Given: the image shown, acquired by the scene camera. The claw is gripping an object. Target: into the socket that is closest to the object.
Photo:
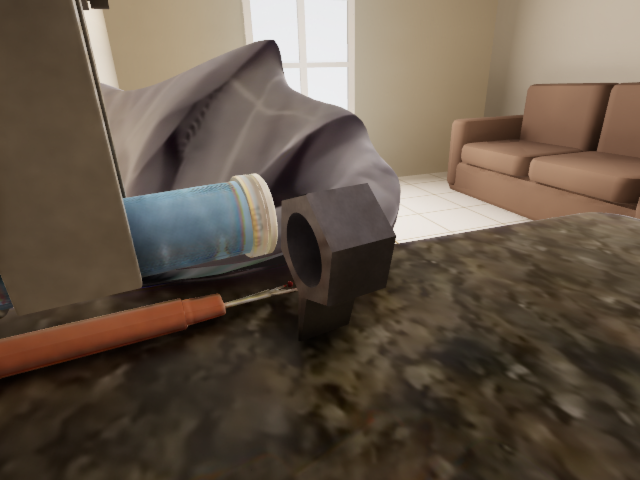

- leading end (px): (263, 213)
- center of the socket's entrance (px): (302, 250)
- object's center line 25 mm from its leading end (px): (158, 233)
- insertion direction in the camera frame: [0.87, -0.21, 0.44]
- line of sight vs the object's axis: 71.9°
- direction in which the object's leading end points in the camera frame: [0.88, -0.21, 0.43]
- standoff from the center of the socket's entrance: 11.8 mm
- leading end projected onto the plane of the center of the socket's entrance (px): (305, 205)

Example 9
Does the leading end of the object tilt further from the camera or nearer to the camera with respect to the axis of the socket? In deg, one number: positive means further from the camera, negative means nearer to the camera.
-0.6

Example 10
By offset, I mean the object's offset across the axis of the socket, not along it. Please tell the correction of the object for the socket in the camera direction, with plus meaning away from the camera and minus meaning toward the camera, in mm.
+8.1 mm

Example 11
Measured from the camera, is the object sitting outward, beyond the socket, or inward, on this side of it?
Inward
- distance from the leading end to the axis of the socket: 14.4 mm
